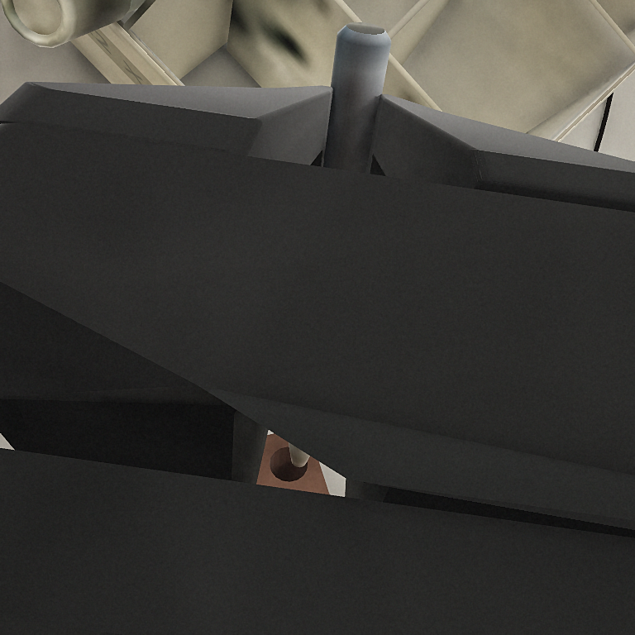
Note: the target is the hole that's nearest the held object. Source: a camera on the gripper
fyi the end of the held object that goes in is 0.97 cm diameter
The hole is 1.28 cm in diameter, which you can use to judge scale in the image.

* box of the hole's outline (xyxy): [269, 447, 307, 481]
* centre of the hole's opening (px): (288, 463)
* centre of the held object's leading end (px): (298, 460)
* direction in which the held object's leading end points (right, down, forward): [-0.11, 0.73, 0.67]
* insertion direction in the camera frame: [-0.10, 0.67, 0.73]
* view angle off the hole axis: 28°
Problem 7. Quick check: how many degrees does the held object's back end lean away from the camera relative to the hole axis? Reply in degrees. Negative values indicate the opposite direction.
+5
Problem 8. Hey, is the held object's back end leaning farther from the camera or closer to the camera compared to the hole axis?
farther
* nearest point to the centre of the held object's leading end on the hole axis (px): (289, 459)
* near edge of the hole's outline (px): (286, 481)
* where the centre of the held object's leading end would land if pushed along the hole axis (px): (298, 465)
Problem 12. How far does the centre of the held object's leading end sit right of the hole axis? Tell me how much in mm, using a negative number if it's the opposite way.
+3.3
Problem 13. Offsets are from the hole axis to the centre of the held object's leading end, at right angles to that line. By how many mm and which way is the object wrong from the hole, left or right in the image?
3.3 mm right
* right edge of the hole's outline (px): (307, 466)
